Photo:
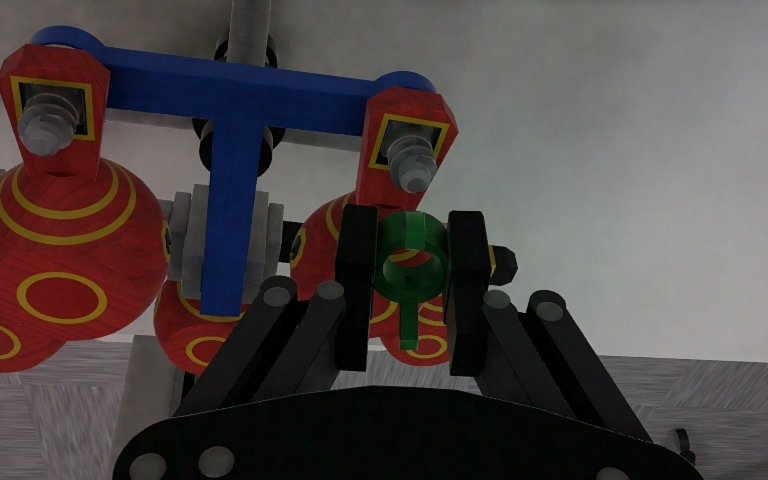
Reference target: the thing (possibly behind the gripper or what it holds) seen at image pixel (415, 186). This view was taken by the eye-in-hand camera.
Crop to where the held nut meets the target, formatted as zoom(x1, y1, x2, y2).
zoom(350, 140, 540, 330)
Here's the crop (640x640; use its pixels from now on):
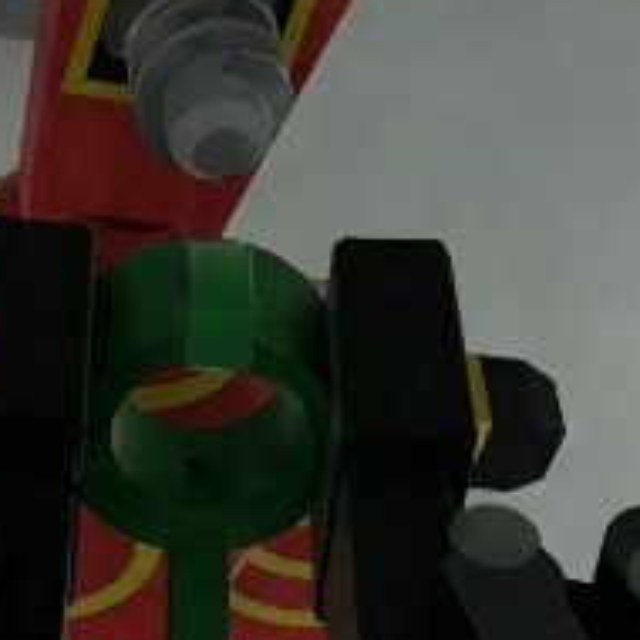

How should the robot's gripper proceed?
Swing the held nut's tail end 2 deg to the right and 9 deg further from the camera, pivoting on its leading end. Shift the held nut 3.1 mm to the right and 6.9 mm nearer to the camera. Then push it straight on.

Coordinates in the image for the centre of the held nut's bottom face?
(198, 345)

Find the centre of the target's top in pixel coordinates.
(221, 156)

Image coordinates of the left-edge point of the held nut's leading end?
(64, 359)

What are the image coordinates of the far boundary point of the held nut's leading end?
(212, 450)

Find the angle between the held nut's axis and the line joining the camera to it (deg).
36

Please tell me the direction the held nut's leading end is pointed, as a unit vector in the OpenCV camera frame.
[0.00, -0.59, 0.81]

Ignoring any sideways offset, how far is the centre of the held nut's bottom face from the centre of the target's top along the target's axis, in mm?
10.7 mm

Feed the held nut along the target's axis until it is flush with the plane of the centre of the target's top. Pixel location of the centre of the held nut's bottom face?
(185, 235)

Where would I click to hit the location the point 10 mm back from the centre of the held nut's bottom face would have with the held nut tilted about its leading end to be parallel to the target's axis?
(212, 456)
